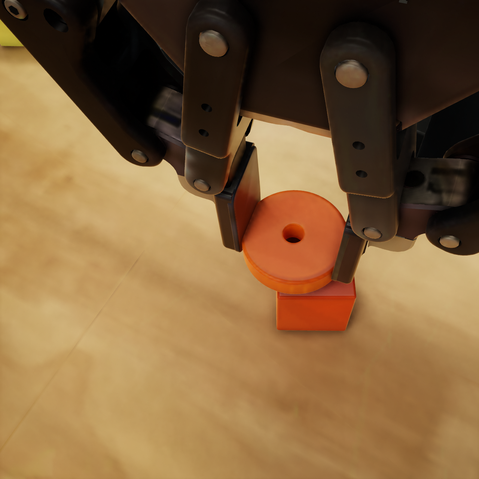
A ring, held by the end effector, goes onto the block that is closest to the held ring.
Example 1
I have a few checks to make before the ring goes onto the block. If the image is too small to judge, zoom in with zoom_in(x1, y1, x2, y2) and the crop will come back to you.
zoom_in(120, 130, 370, 380)
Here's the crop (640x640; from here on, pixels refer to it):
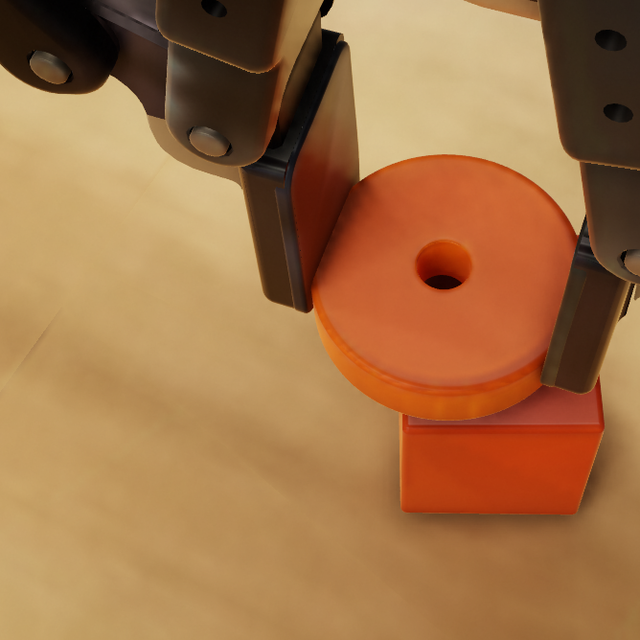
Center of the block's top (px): (498, 327)
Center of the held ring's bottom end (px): (444, 300)
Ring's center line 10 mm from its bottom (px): (446, 266)
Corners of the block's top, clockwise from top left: (398, 231), (586, 230), (607, 431), (401, 431)
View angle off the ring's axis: 27.0°
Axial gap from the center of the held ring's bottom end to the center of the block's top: 5.6 mm
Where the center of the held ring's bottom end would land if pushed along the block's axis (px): (443, 319)

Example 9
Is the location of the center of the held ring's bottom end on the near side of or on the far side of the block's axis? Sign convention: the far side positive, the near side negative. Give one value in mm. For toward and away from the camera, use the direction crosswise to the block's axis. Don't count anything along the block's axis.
0.0

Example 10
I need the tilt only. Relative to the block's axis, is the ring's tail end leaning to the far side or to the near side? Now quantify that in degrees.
3.2° to the near side

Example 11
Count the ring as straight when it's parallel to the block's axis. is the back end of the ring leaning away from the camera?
no

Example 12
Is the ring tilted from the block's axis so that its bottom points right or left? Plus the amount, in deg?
0.9° right
